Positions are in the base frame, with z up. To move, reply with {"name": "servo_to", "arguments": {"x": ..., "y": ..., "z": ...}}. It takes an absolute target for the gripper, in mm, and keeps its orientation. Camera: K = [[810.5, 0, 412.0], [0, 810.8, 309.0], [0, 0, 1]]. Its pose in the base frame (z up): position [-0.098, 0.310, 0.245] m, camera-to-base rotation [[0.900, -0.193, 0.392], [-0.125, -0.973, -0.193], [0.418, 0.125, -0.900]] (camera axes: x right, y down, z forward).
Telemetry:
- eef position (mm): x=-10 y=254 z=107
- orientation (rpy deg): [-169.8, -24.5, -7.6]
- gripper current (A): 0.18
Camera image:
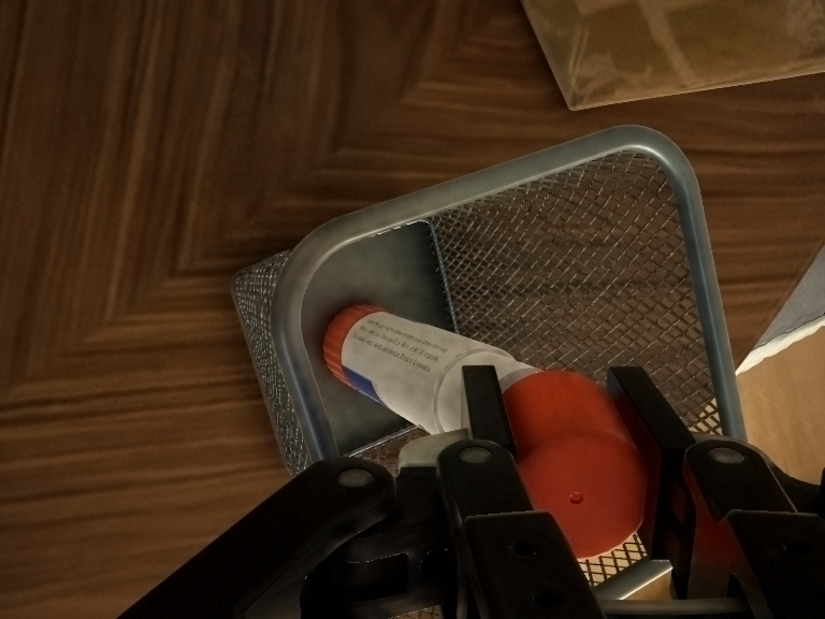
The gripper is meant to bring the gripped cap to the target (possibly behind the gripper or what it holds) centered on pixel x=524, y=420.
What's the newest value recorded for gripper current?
0.18 A
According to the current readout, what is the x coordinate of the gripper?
-10 mm
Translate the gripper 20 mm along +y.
{"name": "servo_to", "arguments": {"x": -10, "y": 274, "z": 107}}
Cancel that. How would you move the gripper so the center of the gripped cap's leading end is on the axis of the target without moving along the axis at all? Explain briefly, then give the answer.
Now at x=-10 y=254 z=107
Move by x=0 y=-1 z=0
x: -10 + 0 = -10
y: 254 - 1 = 253
z: 107 + 0 = 107
Answer: {"name": "servo_to", "arguments": {"x": -10, "y": 253, "z": 107}}
